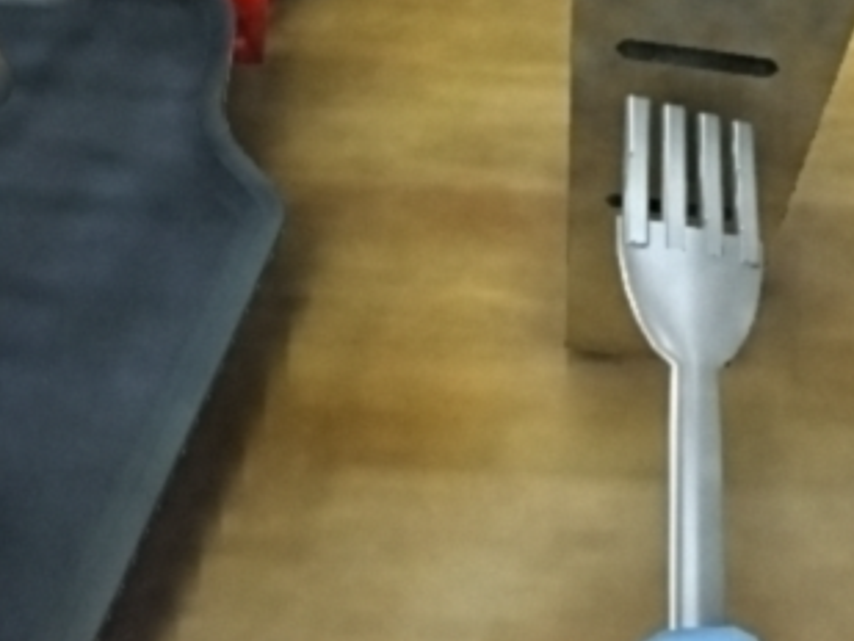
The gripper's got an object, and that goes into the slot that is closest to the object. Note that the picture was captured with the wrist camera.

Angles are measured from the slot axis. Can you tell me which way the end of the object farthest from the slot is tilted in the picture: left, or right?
Right
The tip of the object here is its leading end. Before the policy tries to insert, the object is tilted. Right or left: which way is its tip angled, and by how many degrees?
Left, 5 degrees
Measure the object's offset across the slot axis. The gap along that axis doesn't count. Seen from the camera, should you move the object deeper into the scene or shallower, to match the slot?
Shallower
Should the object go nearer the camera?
Yes
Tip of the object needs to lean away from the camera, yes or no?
Yes
